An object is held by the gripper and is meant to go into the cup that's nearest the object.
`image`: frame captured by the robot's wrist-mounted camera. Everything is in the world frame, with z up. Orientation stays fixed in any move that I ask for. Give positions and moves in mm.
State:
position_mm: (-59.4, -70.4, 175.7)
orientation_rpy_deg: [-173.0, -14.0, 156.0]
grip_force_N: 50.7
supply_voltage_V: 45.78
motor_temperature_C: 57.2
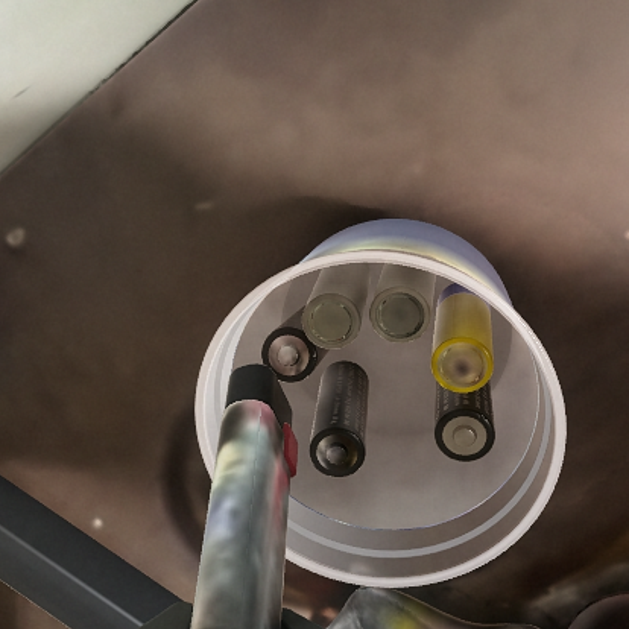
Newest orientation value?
[-173.0, -14.0, 156.0]
